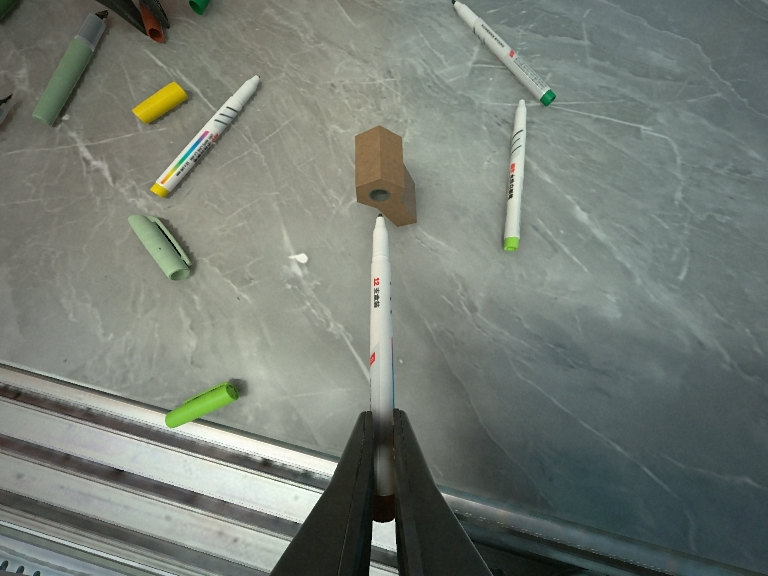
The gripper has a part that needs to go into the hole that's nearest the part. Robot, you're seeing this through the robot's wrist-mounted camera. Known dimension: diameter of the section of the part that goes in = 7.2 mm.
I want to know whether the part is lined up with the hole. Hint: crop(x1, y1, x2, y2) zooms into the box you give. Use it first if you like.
crop(330, 170, 430, 270)
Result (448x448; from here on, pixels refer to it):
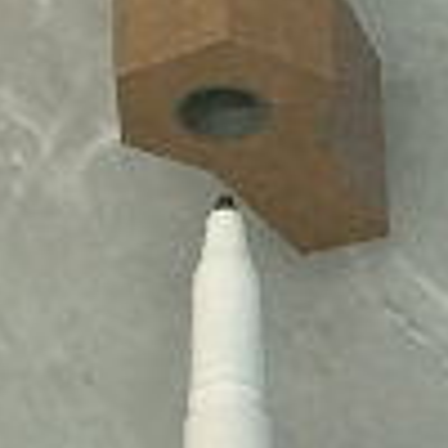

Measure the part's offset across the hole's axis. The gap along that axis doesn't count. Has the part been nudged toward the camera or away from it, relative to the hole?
Toward it

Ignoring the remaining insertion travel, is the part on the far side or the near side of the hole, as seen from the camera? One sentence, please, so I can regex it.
It is on the near side.

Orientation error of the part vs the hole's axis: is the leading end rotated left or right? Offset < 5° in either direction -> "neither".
neither

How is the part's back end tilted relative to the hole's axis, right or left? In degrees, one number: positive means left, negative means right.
1

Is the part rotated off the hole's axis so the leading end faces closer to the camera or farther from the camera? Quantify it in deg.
farther, 13°

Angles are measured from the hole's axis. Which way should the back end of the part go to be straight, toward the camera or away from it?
Away from the camera, by 13°.
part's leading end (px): [225, 195]
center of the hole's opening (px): [221, 113]
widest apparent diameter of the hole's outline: 85 px
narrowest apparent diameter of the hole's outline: 48 px
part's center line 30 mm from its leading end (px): [227, 400]
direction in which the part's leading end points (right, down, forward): [-0.01, -0.92, 0.40]
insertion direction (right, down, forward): [-0.03, -0.98, 0.19]
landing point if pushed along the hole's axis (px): [222, 101]
